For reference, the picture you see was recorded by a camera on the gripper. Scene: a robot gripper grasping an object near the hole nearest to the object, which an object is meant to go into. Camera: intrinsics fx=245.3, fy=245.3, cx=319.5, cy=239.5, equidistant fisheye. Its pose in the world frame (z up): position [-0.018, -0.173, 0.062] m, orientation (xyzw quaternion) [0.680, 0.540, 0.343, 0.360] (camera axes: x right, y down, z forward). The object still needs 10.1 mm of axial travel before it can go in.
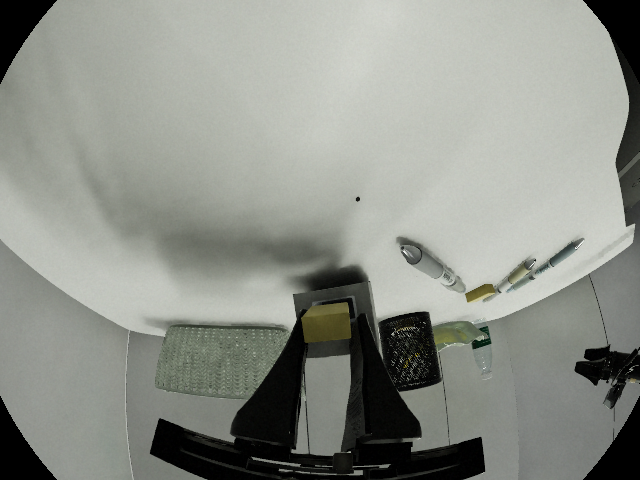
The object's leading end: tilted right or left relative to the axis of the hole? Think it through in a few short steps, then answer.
Leading end at [330, 314]
30 mm back along its center line: [326, 327]
If it were straight, that would be at [316, 321]
The difference has a component of 10.0 px right
At about 2.15 px/mm, that's 10.0 / 2.15 = 4.7 mm
Its rear end leans asin(4.7 / 30) = 9° that way, so its leading end points left
Final answer: left
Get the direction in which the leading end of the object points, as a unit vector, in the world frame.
[0.92, -0.04, -0.40]
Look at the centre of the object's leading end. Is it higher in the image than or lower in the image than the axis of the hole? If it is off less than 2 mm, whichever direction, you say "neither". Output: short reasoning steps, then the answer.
Leading end at [330, 314], hole at [334, 312]
Gap along the axis ≈ 10.1 mm
Pushed straight in, it lands at [333, 312]
Its miss has a component of 0.3 px down in the image
Scale that way ≈ 1.61 px/mm
Offset = 0.3 / 1.61 = 0.2 mm
Final answer: neither
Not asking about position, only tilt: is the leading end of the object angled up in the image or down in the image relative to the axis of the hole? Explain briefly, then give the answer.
Leading end at [330, 314]
30 mm back along its center line: [326, 327]
If it were straight, that would be at [316, 321]
The difference has a component of 5.5 px down in the image
At about 2.15 px/mm, that's 5.5 / 2.15 = 2.6 mm
Its rear end leans asin(2.6 / 30) = 5° that way, so its leading end points up in the image
Final answer: up
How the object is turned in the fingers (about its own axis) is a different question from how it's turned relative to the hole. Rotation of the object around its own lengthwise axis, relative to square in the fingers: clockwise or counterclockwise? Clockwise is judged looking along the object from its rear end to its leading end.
counterclockwise
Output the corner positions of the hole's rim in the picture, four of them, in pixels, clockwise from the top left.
[313, 303], [352, 297], [356, 321], [317, 326]
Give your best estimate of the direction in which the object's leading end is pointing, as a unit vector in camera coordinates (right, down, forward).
[0.09, 0.11, 0.99]
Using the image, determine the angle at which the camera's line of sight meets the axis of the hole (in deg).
12°
